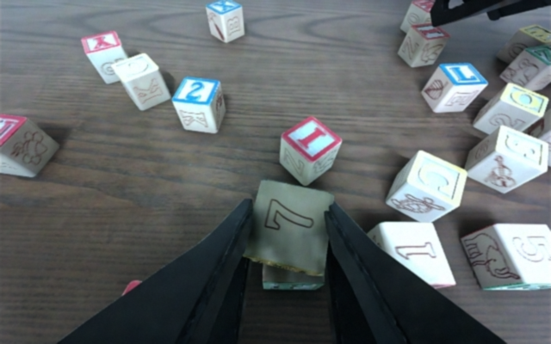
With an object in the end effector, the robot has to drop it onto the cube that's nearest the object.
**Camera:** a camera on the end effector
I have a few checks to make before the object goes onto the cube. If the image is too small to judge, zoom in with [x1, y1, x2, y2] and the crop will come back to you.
[230, 190, 380, 340]
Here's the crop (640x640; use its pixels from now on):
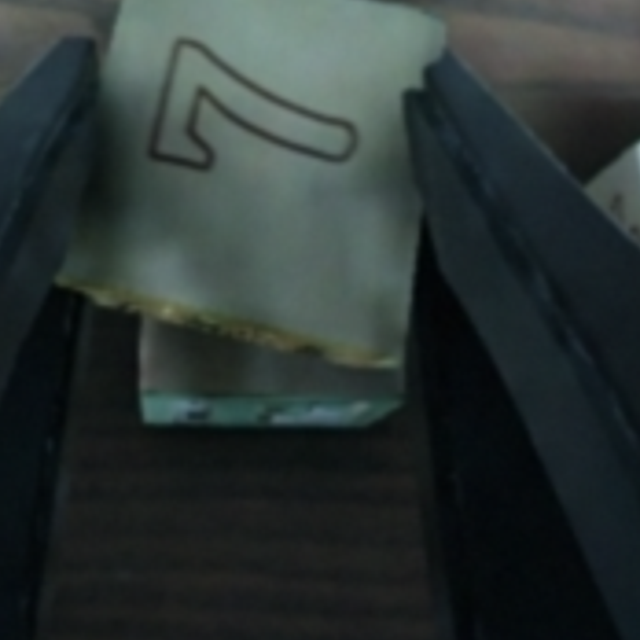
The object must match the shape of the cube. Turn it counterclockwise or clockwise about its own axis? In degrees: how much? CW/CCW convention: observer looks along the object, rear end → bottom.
counterclockwise, 12°
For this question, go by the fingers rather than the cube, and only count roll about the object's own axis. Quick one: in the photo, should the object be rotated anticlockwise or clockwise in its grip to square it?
It should be rotated anticlockwise in its grip.
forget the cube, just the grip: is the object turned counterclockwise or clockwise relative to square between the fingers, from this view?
clockwise
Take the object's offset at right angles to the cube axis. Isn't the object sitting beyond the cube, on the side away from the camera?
Yes
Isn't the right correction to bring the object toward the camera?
Yes
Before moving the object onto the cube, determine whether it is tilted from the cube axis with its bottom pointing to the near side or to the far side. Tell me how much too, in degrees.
far side, 8°
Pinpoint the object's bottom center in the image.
[245, 194]
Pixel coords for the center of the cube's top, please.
[272, 254]
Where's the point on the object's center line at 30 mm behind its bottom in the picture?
[257, 138]
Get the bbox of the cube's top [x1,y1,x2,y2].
[143, 127, 410, 400]
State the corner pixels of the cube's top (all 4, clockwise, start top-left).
[152, 127], [384, 132], [410, 400], [143, 396]
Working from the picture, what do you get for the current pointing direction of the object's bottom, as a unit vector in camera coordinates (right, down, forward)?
[0.01, 0.41, 0.91]
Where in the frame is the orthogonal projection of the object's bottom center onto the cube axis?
[276, 245]
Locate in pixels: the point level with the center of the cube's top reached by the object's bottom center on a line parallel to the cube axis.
[243, 204]
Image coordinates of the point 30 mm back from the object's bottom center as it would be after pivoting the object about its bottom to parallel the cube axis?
[269, 92]
